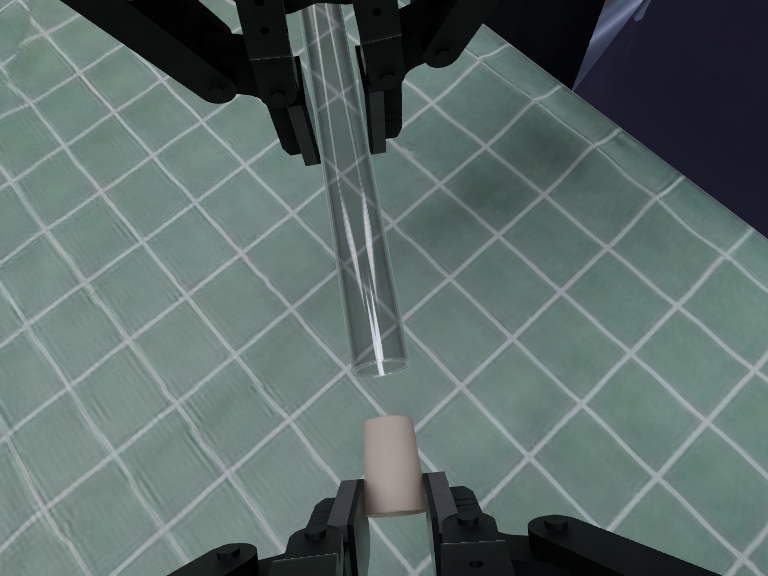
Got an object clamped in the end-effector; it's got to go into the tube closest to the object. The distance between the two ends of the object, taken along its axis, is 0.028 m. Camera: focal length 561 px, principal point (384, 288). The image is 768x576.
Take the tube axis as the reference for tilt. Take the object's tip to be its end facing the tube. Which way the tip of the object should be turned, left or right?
It should be turned to the left.
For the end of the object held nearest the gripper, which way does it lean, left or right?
left
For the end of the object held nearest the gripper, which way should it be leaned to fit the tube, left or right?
right
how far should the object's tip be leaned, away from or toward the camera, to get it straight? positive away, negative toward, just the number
-3°
